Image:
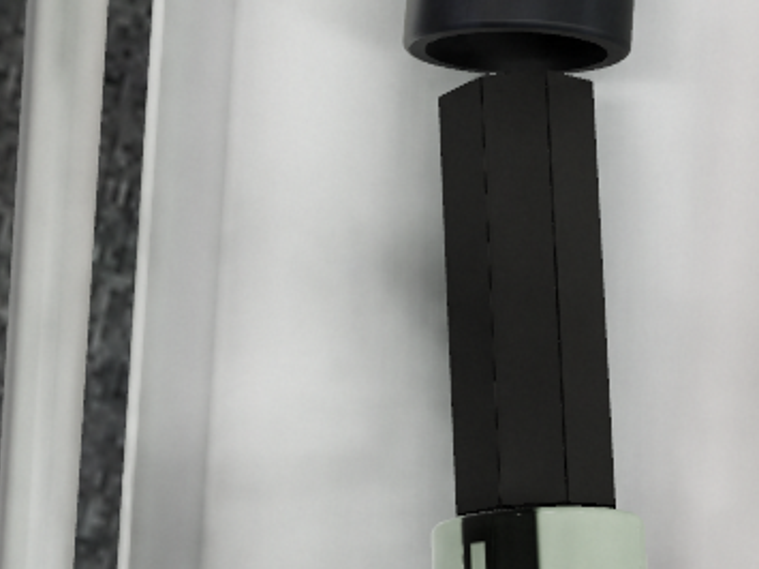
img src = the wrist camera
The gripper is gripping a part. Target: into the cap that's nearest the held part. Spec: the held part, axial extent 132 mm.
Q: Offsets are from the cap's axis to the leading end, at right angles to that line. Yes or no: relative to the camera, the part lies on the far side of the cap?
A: Yes

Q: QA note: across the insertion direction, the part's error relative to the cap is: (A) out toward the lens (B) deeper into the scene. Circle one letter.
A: B

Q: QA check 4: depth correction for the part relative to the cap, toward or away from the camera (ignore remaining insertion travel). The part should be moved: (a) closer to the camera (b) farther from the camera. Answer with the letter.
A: a

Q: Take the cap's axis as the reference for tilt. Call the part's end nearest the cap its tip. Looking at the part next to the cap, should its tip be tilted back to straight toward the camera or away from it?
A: Its tip should be tilted back toward the camera.

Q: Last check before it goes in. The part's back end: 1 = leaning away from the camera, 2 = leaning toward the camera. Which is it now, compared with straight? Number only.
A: 2

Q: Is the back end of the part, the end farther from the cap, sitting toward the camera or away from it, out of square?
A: Toward the camera

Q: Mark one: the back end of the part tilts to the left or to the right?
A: right

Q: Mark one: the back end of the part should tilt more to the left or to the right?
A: left
